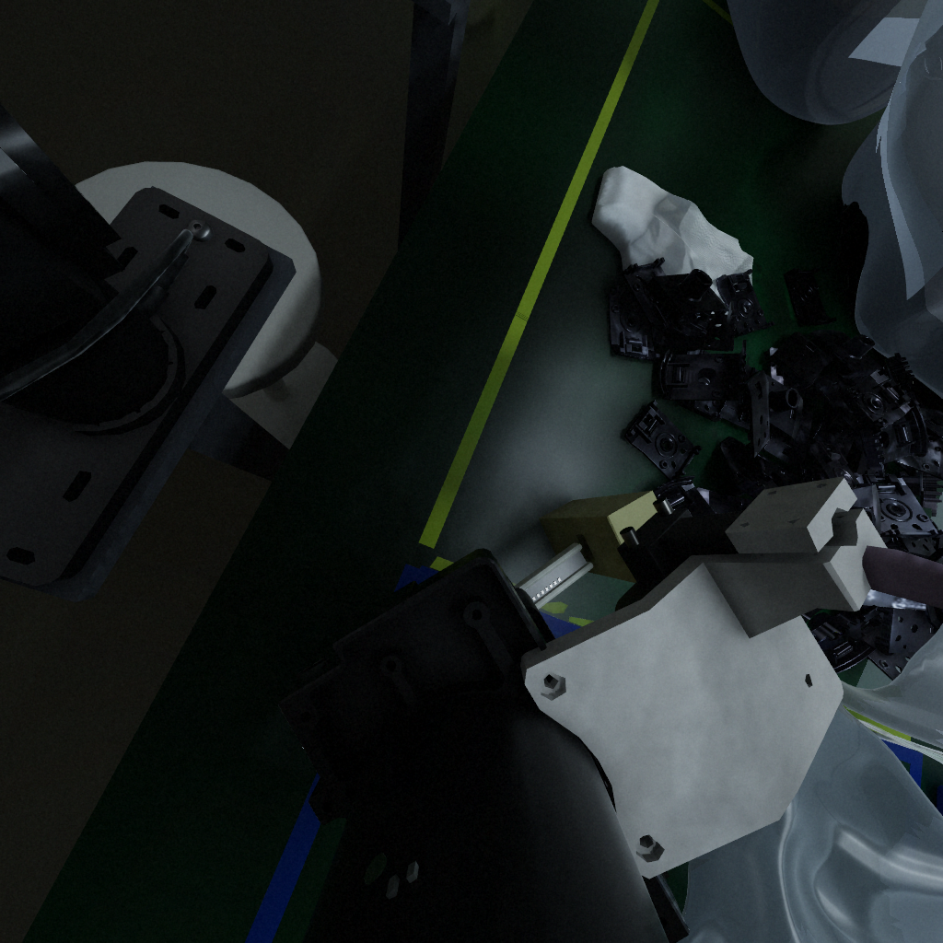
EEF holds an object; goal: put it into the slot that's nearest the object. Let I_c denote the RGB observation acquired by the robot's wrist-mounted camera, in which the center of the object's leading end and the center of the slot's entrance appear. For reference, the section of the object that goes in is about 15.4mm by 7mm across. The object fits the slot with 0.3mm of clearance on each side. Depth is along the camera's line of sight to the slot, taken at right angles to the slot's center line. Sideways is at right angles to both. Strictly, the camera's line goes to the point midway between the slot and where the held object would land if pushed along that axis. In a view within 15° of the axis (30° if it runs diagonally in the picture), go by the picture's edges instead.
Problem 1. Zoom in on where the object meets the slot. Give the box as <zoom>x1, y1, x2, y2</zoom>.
<zoom>510, 500, 640, 630</zoom>
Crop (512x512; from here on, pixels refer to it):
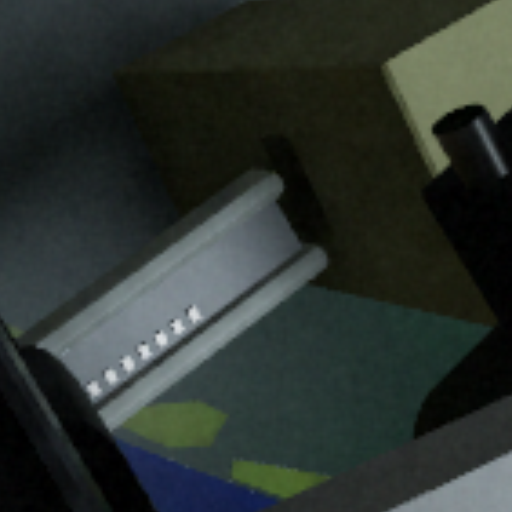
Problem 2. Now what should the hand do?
Swing the object's back end 5° up in the image and 3° closer to the camera, pivoting on its leading end. Move the object 2.6 mm up in the image and 0.6 mm farther from the camera. Then push it straight in.
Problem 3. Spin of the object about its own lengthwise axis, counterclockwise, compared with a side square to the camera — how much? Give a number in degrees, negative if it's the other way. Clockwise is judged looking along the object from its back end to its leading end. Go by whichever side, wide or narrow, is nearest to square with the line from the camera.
-21
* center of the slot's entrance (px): (297, 188)
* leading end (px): (293, 213)
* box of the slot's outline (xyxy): [258, 134, 339, 243]
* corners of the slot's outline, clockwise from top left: (258, 134), (288, 136), (339, 243), (307, 238)
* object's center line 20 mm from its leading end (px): (181, 296)
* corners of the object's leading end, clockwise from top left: (252, 164), (278, 166), (336, 264), (307, 258)
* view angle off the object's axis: 67°
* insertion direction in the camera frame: [0.87, -0.40, 0.29]
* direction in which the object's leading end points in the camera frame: [0.83, -0.49, 0.27]
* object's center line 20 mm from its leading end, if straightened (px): (176, 283)
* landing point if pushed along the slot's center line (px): (310, 203)
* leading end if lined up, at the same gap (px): (280, 198)
